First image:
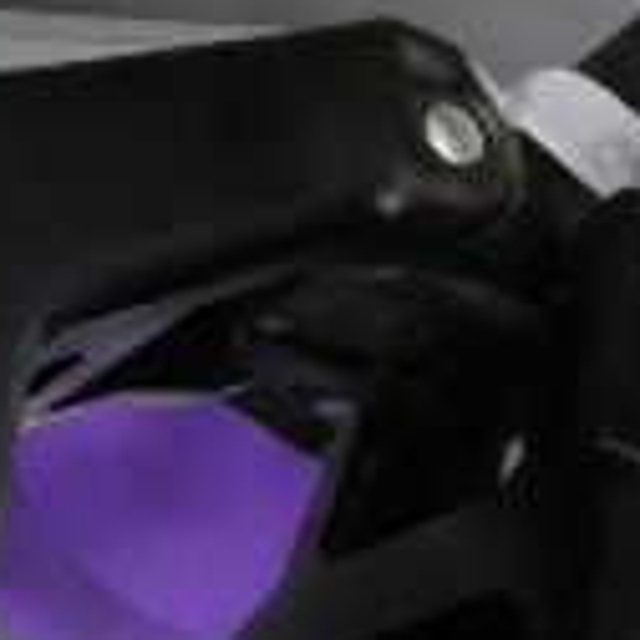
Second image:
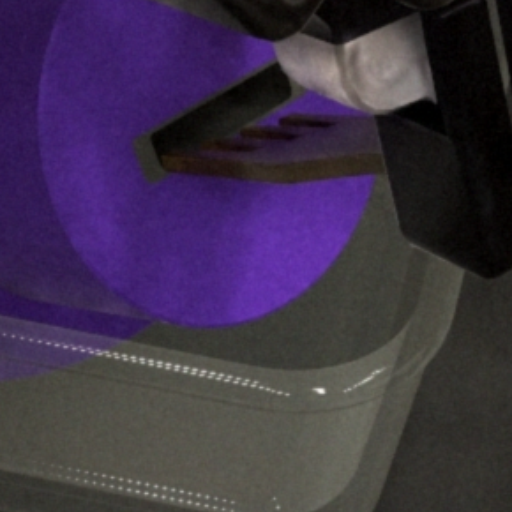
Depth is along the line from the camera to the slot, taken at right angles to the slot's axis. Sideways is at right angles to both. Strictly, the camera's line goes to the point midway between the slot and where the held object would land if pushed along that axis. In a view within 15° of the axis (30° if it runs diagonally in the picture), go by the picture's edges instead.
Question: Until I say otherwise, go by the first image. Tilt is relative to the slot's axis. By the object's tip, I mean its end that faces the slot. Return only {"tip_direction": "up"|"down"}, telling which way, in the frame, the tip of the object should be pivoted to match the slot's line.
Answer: {"tip_direction": "down"}
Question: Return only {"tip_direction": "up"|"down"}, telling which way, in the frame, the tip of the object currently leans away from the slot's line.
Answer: {"tip_direction": "up"}
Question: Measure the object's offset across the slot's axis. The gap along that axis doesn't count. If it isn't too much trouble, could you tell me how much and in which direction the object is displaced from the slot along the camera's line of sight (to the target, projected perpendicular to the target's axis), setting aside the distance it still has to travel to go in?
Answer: 4 mm away from the camera
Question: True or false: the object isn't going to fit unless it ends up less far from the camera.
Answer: True
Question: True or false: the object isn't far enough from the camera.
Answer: False
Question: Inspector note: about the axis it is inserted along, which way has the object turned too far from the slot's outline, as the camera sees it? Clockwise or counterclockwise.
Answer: clockwise
